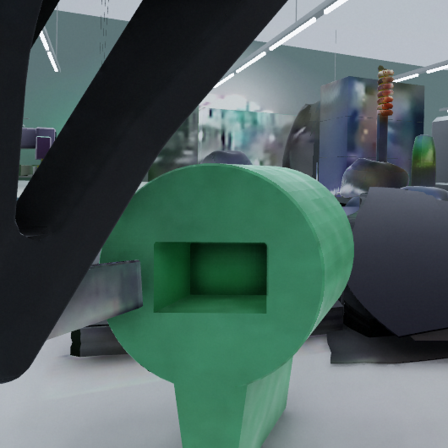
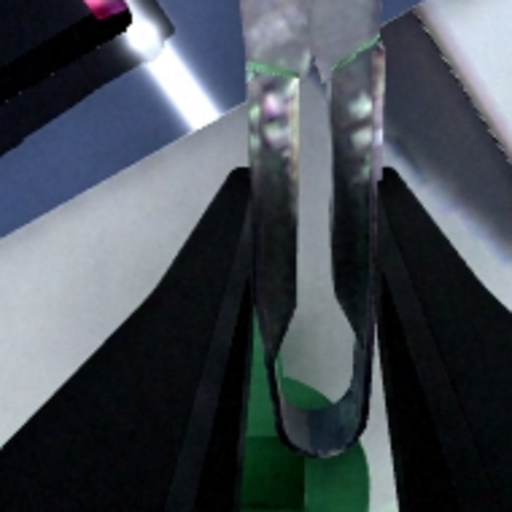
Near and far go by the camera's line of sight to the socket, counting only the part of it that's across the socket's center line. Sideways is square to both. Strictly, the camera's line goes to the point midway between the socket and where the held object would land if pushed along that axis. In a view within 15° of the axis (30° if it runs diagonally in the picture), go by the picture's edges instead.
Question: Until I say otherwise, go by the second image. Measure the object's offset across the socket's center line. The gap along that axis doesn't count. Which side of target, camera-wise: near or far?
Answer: Near.

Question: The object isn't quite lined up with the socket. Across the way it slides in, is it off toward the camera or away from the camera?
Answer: toward

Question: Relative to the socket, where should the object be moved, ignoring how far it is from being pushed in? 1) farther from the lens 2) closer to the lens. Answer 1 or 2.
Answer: 1

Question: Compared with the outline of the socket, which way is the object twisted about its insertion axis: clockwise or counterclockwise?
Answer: It's twisted counterclockwise.

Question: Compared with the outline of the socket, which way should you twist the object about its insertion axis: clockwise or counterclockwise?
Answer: Twist it clockwise.

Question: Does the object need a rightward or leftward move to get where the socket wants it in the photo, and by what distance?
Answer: Leftward, 14 mm

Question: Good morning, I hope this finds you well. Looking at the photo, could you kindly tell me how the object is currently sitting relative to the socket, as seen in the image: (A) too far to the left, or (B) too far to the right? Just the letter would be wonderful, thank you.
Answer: B

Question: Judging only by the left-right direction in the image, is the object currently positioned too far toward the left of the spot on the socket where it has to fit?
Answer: No

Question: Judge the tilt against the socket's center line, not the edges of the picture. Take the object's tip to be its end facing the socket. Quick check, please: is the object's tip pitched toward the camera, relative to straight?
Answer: No
